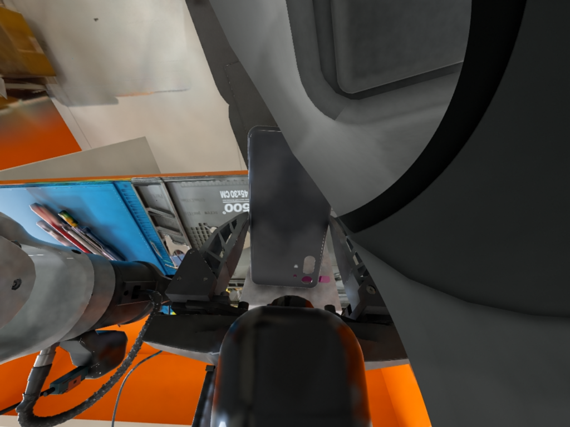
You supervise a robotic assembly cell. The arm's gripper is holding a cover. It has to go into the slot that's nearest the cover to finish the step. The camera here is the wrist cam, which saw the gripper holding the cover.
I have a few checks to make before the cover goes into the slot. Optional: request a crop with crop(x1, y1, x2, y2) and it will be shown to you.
crop(190, 110, 410, 330)
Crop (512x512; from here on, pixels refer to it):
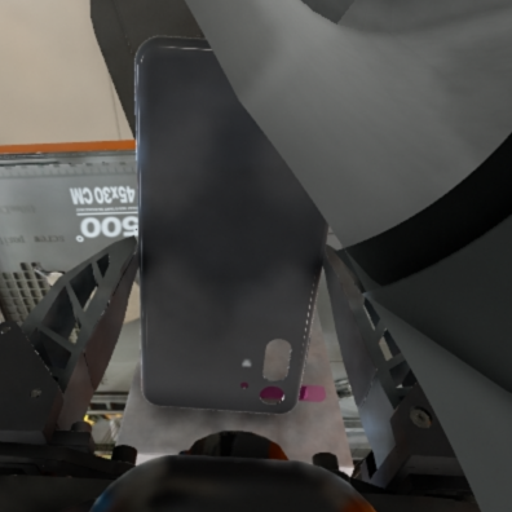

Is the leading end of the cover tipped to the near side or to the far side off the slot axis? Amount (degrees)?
8 deg to the near side

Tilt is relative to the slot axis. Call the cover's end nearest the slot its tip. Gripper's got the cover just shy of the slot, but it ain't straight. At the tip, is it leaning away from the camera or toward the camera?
Toward

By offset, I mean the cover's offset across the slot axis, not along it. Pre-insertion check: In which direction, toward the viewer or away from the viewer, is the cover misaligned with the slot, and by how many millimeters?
Toward the viewer, 14.5 mm

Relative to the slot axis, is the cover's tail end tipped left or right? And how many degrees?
0 deg

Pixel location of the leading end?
(218, 407)

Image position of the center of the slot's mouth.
(234, 388)

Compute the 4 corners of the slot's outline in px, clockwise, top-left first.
(162, 377), (306, 386), (308, 399), (159, 390)

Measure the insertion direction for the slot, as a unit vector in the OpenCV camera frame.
[-0.05, 0.85, 0.53]

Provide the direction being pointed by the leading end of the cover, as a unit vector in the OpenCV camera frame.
[-0.06, 0.91, 0.41]

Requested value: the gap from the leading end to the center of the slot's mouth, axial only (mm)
2.4

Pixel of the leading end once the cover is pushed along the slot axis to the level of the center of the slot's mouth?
(218, 410)
